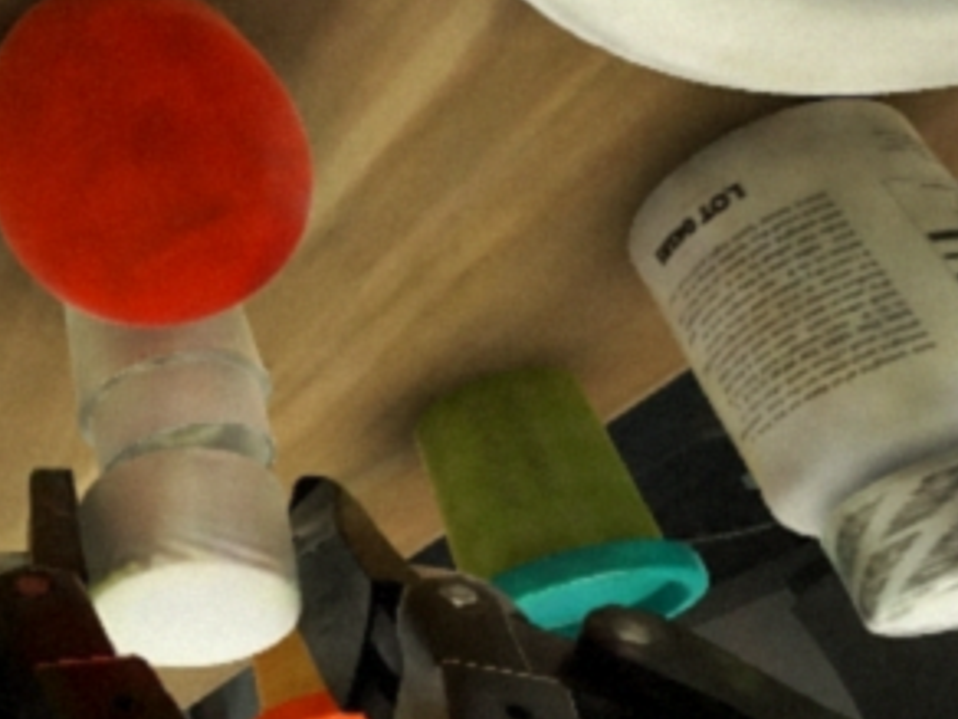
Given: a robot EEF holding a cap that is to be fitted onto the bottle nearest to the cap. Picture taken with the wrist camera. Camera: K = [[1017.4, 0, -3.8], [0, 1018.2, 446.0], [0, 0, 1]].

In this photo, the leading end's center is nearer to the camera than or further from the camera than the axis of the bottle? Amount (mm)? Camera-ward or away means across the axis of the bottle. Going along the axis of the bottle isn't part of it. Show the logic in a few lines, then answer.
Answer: Leading end at (180, 511), bottle at (187, 471)
Gap along the axis ≈ 8.5 mm
Pushed straight on, it lands at (170, 465)
Its miss has a component of 8.9 px nearer to the camera
Scale that way ≈ 2.86 px/mm
Offset = 8.9 / 2.86 = 3.1 mm
So: nearer, 3.1 mm
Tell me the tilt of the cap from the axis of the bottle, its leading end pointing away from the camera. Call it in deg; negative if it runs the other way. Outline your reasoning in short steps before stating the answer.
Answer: Leading end at (180, 511)
20 mm back along its center line: (192, 622)
If it were straight, that would be at (205, 628)
The difference has a component of 6.9 px nearer to the camera
At about 2.31 px/mm, that's 6.9 / 2.31 = 3.0 mm
Its rear end leans asin(3.0 / 20) = 9° that way, so its leading end points further from the camera
So: 9
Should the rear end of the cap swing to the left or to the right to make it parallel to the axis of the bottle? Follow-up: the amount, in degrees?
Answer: right, 5°
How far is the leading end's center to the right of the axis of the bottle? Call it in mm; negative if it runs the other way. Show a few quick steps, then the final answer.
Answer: Leading end at (180, 511), bottle at (187, 471)
Gap along the axis ≈ 8.5 mm
Pushed straight on, it lands at (170, 465)
Its miss has a component of 15.5 px to the left
Scale that way ≈ 6.11 px/mm
Offset = 15.5 / 6.11 = 2.5 mm
So: -2.5
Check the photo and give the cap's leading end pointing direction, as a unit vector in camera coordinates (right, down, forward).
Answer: [0.02, -0.78, 0.62]
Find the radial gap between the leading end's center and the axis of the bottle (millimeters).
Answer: 4.0 mm
